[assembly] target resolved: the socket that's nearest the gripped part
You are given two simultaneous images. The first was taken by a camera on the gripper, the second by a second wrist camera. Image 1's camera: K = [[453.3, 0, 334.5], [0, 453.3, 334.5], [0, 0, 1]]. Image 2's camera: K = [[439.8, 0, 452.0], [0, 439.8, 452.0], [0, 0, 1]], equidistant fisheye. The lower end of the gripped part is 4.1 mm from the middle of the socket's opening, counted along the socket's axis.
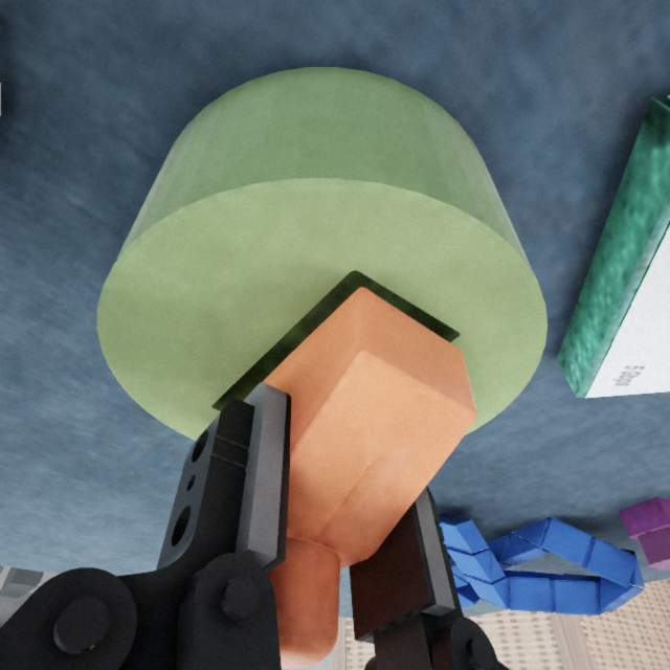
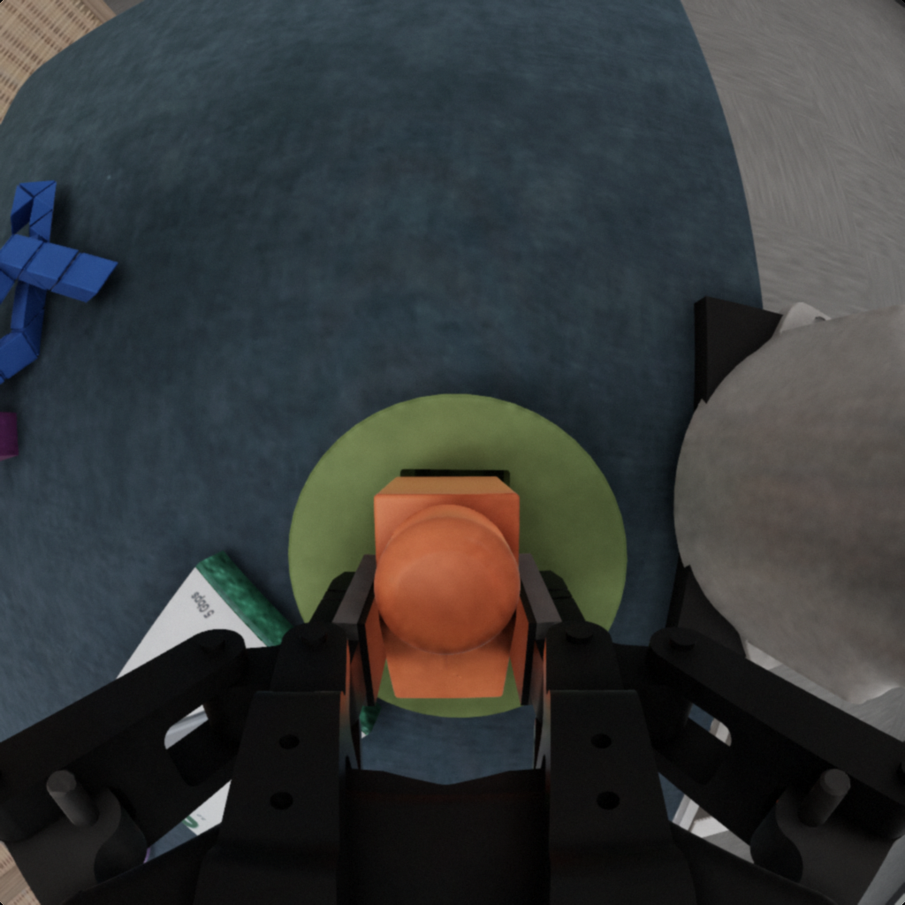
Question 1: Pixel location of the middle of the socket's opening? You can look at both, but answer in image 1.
(323, 374)
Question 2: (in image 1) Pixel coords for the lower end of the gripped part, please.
(330, 388)
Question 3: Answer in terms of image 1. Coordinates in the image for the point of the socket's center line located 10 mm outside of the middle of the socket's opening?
(323, 406)
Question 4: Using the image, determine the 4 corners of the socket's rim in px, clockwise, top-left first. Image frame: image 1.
(210, 407), (352, 267), (462, 334), (305, 441)
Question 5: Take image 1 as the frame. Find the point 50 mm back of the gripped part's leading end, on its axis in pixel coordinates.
(319, 606)
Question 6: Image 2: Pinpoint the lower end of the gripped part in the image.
(448, 579)
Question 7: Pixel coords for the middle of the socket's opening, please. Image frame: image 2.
(454, 573)
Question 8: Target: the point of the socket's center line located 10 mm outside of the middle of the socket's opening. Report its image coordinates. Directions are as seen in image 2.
(452, 584)
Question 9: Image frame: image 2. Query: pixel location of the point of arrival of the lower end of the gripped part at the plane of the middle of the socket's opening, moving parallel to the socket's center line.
(449, 575)
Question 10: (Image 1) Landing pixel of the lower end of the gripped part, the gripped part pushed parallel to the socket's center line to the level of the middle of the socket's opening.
(330, 375)
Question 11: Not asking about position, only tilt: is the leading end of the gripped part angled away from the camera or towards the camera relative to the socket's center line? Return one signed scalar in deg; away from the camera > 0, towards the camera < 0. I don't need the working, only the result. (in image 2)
0
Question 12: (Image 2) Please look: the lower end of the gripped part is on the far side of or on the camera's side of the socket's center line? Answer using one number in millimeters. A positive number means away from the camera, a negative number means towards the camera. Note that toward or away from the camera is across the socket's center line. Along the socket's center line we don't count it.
0.9
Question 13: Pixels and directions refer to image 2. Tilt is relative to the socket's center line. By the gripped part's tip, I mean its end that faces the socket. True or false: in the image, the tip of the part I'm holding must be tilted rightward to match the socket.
True
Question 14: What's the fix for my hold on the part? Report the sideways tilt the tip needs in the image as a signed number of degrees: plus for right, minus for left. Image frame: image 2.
3°
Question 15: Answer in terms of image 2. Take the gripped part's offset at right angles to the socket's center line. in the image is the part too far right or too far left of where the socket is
too far left
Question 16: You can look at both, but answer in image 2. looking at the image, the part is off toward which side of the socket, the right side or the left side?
the left side
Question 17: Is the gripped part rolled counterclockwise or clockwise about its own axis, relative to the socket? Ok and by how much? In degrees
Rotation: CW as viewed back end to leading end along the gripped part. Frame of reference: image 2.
Counterclockwise, 1°
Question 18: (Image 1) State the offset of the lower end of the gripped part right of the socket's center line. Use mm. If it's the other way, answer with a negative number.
1.6
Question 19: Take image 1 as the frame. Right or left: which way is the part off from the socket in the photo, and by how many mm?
Right, 1.6 mm
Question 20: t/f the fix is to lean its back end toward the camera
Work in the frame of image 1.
false
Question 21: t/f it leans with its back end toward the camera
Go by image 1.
true
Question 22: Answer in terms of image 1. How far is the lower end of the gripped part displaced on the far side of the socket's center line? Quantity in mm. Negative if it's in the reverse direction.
0.5
